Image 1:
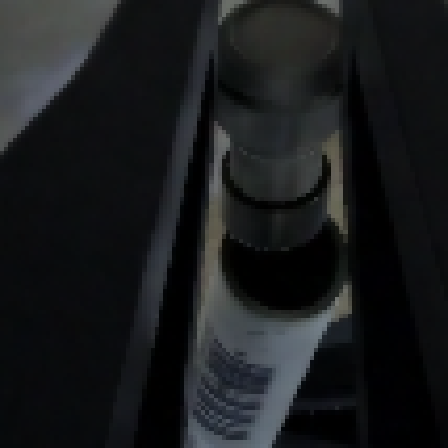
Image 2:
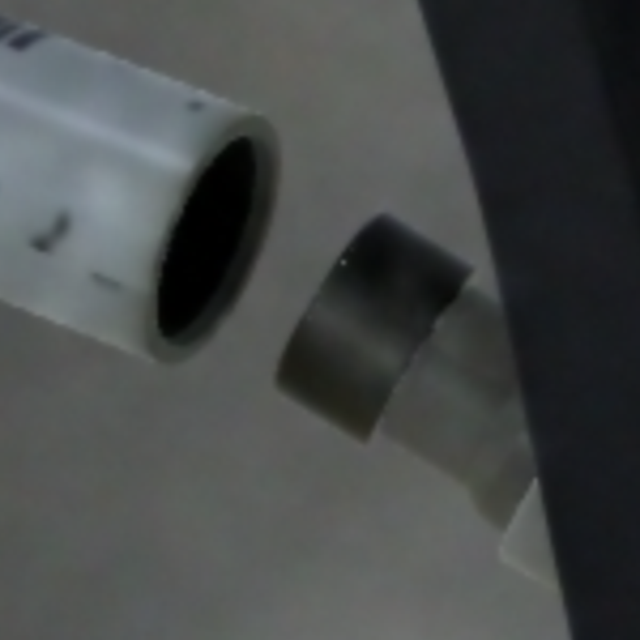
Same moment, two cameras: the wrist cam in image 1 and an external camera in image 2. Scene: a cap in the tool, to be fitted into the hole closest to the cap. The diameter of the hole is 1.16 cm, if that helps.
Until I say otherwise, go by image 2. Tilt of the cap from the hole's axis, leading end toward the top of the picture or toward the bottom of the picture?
up
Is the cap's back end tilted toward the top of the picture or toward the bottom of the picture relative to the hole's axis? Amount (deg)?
down, 9.9°
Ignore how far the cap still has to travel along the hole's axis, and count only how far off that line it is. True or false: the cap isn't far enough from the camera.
False
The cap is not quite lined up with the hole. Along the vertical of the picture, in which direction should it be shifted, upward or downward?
Upward
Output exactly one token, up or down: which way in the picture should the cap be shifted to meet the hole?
up
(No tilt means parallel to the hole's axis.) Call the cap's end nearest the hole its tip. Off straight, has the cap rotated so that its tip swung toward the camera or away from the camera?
Toward the camera
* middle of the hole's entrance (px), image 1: (285, 255)
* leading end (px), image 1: (273, 210)
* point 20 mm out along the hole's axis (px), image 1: (318, 164)
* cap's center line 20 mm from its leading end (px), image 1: (281, 67)
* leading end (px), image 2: (326, 298)
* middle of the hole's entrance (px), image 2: (215, 240)
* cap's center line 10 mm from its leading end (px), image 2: (482, 394)
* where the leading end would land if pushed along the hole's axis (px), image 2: (230, 260)
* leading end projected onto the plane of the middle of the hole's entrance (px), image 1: (264, 236)
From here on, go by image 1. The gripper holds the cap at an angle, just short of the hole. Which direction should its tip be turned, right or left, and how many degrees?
Left, 10.9 degrees
